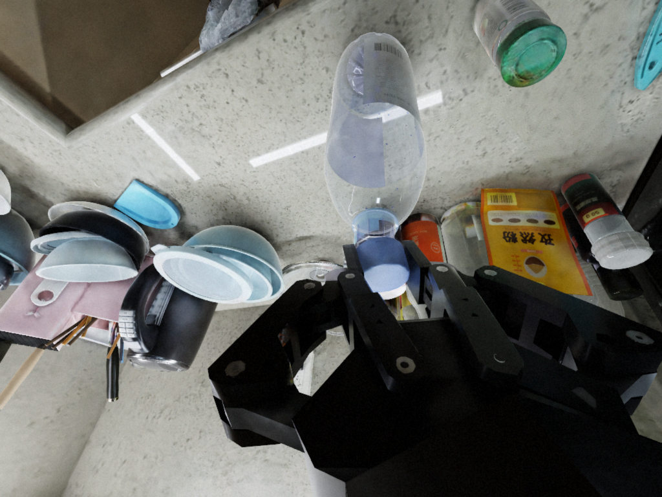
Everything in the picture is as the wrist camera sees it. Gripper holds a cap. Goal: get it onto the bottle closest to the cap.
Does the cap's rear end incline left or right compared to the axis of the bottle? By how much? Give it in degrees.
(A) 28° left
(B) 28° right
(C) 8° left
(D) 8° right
D
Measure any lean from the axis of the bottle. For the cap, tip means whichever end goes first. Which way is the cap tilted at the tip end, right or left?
Left
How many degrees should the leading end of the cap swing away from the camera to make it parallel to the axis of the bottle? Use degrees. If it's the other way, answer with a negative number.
-4
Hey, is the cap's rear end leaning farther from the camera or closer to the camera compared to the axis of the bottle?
Closer
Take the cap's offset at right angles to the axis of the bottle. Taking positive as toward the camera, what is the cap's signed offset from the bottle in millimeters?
+1.8 mm
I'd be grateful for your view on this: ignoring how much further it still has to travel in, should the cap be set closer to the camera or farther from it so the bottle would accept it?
farther
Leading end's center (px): (378, 253)
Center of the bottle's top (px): (375, 247)
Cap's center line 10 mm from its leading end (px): (381, 266)
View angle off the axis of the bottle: 54°
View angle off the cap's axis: 52°
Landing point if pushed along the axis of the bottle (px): (378, 245)
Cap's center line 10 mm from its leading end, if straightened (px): (378, 267)
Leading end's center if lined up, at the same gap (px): (375, 255)
